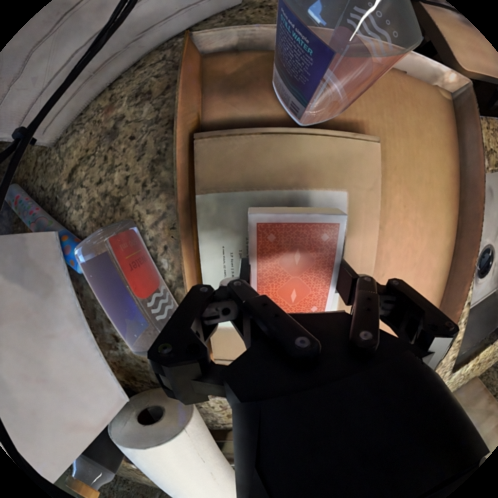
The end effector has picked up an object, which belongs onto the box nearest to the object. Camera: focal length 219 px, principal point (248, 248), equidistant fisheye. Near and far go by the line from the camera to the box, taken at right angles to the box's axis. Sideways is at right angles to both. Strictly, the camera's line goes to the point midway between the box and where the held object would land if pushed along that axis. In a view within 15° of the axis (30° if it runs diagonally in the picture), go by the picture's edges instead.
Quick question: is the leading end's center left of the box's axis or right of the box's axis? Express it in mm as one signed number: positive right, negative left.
0
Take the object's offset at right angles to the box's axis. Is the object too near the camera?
Yes
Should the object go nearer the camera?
No
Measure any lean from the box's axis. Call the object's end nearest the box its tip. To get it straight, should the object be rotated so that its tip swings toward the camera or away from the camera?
Away from the camera
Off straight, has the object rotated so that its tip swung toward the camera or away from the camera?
Toward the camera
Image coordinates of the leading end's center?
(291, 264)
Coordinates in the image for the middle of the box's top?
(292, 266)
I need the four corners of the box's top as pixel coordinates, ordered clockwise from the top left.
(193, 132), (380, 135), (354, 359), (213, 363)
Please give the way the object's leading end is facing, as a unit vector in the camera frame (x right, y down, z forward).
[0.02, -0.41, 0.91]
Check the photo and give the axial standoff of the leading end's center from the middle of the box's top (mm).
15 mm
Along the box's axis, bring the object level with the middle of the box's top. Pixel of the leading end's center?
(289, 258)
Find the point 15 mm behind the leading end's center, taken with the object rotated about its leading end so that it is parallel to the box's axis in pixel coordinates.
(294, 271)
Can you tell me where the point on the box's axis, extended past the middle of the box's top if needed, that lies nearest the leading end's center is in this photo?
(295, 273)
